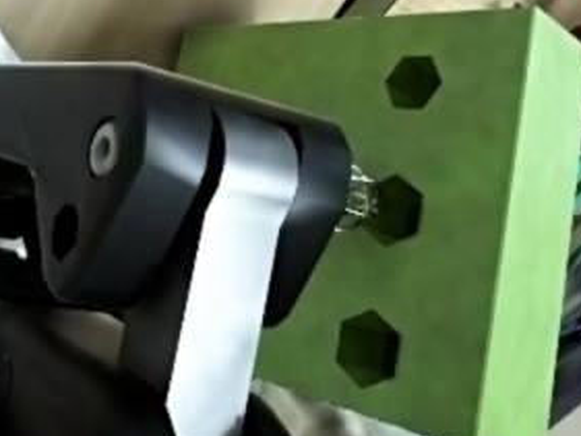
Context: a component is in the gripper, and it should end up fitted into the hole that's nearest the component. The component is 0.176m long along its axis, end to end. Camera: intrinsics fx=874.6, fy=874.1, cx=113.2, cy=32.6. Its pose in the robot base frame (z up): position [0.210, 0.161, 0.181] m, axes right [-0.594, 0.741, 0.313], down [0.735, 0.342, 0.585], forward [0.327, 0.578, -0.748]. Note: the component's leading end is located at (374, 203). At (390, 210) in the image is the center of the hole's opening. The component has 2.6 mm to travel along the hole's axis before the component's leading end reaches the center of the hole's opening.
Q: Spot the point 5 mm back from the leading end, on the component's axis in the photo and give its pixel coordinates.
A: (360, 200)

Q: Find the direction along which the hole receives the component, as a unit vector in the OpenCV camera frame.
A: [0.73, 0.35, 0.58]

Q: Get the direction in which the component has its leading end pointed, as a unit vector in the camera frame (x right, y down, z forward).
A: [0.86, 0.28, 0.43]

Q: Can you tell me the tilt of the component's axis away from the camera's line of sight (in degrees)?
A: 46°

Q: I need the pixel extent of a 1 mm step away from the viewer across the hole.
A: 3.4

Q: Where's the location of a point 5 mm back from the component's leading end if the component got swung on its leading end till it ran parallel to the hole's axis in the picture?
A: (363, 199)

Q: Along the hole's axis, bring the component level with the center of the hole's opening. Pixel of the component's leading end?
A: (379, 206)

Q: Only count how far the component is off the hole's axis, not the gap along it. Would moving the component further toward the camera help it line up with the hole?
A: Yes

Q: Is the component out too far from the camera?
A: Yes

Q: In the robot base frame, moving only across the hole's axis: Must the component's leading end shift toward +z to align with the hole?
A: Yes

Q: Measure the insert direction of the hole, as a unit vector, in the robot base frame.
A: [0.01, 1.00, 0.00]

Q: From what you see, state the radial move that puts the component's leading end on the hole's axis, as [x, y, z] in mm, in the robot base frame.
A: [-1.8, 0.0, 3.1]

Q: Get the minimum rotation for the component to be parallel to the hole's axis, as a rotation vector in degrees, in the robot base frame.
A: [-6, 0, -10]

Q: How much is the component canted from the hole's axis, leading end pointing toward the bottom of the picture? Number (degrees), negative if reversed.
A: -6

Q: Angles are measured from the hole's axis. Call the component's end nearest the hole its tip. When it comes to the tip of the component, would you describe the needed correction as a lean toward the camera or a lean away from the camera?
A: Away

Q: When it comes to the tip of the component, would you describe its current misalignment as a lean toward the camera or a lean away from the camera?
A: Toward

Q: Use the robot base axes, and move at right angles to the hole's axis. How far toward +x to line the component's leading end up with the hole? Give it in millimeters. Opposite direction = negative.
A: -2
